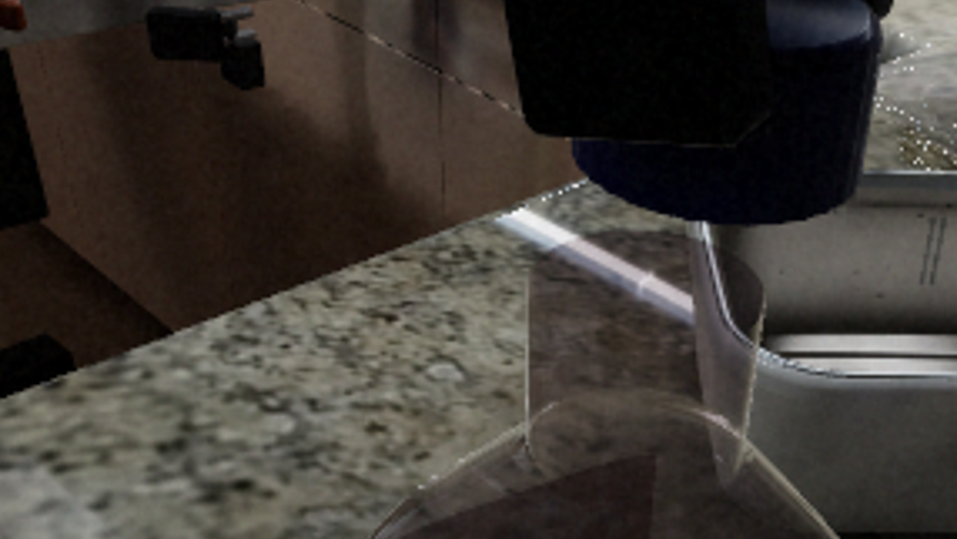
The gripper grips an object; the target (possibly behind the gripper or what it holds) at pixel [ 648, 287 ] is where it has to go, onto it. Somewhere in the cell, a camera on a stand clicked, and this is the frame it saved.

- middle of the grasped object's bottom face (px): (716, 155)
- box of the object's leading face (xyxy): [570, 95, 860, 226]
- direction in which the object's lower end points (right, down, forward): [-0.11, 0.80, 0.58]
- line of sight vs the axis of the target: 58°
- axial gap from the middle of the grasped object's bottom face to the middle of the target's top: 12.6 mm
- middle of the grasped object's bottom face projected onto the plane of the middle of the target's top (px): (705, 258)
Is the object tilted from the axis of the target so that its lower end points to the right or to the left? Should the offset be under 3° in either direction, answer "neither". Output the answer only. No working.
neither
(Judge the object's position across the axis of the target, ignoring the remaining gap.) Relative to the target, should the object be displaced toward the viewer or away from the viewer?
Toward the viewer
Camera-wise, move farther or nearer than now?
Nearer
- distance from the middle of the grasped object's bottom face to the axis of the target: 9.6 mm
